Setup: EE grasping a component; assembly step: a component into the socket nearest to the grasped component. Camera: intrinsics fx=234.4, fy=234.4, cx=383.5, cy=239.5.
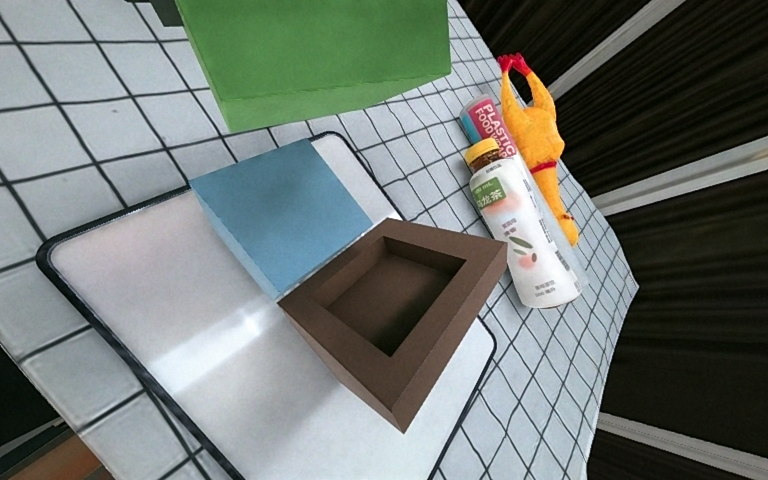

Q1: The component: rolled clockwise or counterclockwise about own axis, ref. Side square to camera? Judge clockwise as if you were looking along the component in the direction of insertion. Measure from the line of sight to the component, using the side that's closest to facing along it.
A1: counterclockwise

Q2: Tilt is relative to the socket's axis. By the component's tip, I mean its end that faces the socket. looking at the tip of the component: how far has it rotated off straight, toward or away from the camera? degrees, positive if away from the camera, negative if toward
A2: -6.7°

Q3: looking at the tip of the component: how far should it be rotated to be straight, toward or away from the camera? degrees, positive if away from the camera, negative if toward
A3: +6.7°

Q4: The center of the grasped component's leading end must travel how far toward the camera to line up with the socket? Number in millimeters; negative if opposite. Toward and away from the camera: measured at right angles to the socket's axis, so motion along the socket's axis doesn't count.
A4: -4.0

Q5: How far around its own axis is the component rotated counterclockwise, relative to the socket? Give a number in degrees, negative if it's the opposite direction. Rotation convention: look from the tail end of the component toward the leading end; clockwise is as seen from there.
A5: -14.7

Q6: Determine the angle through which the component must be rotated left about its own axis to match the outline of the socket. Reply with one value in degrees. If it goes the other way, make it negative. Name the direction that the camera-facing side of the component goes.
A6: -14.7

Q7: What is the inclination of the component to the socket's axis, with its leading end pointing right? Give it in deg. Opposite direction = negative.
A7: -4.3

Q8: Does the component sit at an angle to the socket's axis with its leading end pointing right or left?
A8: left
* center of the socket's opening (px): (385, 278)
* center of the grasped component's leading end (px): (324, 109)
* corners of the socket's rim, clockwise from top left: (308, 296), (382, 235), (467, 259), (390, 357)
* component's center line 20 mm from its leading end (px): (307, 48)
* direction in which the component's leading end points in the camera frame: [0.20, 0.88, 0.43]
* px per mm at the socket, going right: 1.5
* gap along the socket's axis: 99.6 mm
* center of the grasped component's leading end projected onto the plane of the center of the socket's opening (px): (385, 283)
